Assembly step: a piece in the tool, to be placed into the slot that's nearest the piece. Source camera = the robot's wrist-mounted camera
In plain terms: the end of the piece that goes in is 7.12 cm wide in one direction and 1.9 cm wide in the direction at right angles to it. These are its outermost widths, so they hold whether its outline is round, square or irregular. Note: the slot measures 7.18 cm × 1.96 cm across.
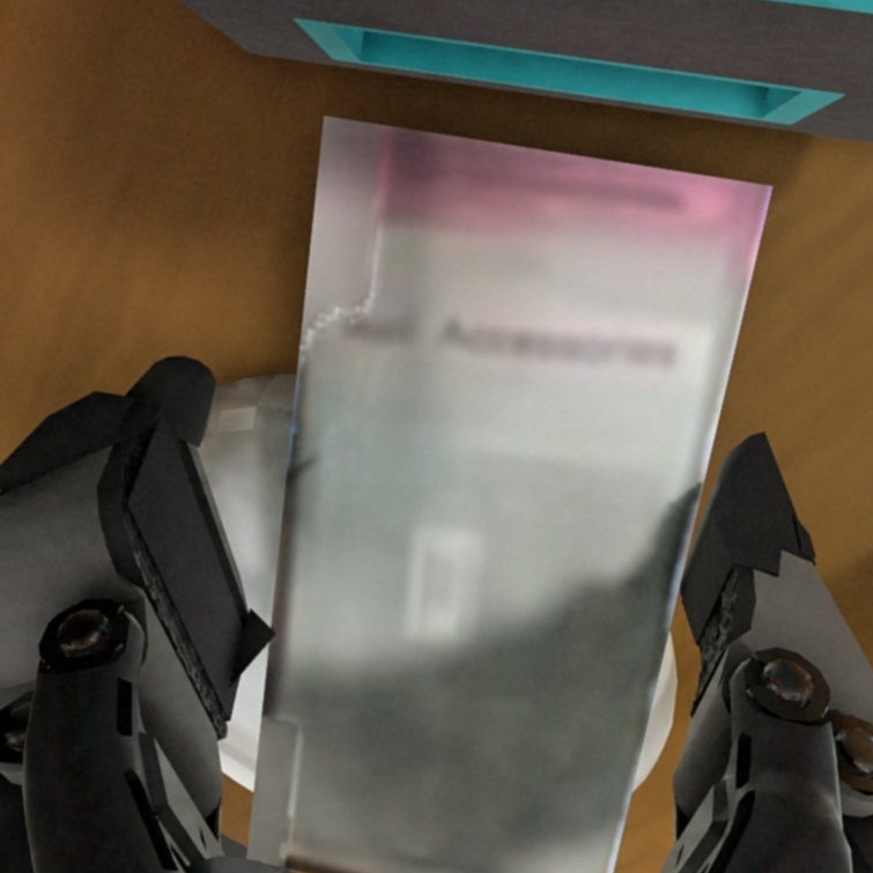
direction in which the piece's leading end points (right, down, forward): [0.17, -0.97, -0.19]
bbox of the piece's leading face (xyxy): [323, 115, 772, 204]
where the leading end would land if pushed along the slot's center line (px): (557, 75)
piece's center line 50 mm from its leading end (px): (488, 446)
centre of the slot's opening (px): (557, 74)
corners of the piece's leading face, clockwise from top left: (323, 115), (772, 186), (735, 204), (351, 143)

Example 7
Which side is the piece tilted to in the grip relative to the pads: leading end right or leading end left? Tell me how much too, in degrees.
right, 9°
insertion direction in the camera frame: [0.16, -0.95, -0.26]
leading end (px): (541, 162)

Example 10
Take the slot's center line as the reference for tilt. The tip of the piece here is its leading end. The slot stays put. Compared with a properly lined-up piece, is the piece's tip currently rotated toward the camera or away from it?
The tip is rotated 4° away from the camera.

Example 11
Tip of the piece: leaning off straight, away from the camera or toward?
Away

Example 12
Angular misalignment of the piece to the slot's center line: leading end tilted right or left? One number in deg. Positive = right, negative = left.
0
